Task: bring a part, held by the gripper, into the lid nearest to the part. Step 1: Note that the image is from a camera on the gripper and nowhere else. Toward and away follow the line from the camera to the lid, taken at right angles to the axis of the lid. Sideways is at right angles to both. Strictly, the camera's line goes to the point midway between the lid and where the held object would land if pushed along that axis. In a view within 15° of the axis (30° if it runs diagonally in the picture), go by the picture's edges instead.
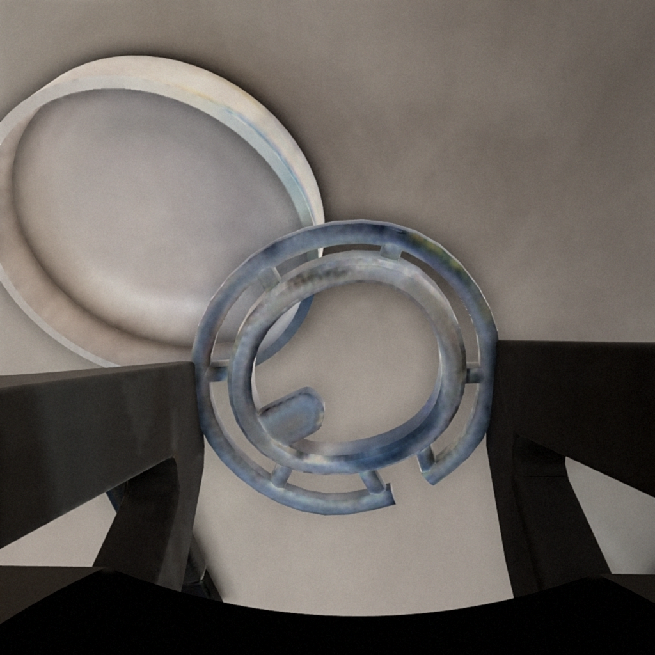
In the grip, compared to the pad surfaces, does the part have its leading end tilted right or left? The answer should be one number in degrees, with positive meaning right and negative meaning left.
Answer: 0
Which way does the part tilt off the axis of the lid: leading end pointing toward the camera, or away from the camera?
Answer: away
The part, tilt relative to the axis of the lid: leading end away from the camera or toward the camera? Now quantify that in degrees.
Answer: away, 15°
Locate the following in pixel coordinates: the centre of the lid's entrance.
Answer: [146, 249]
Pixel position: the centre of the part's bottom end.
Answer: [349, 374]
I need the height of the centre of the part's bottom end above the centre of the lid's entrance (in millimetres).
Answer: 13.1 mm
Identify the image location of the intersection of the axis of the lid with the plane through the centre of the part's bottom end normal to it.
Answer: [112, 303]
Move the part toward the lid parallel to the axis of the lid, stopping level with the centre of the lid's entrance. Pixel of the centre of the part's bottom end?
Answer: [359, 314]
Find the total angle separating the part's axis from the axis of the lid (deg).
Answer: 15°
